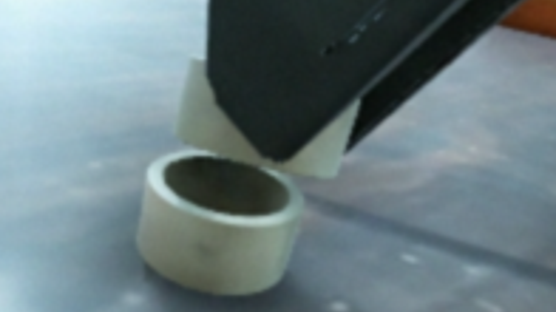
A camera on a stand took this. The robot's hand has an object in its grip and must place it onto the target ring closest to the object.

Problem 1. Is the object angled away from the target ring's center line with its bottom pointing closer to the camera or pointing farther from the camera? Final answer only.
closer
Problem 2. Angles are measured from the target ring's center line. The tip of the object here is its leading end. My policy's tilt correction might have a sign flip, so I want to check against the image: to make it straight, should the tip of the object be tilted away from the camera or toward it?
The tip should be tilted away from the camera.
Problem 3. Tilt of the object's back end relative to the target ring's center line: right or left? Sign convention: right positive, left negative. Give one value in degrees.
2
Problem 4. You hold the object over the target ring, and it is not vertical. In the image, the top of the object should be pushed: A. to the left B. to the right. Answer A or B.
A
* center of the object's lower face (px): (252, 154)
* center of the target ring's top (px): (226, 184)
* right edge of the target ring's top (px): (306, 202)
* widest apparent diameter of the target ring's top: 162 px
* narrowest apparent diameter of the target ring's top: 68 px
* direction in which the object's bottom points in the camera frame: [-0.24, 0.92, 0.30]
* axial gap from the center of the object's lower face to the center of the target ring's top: 5.1 mm
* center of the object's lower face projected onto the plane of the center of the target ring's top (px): (243, 190)
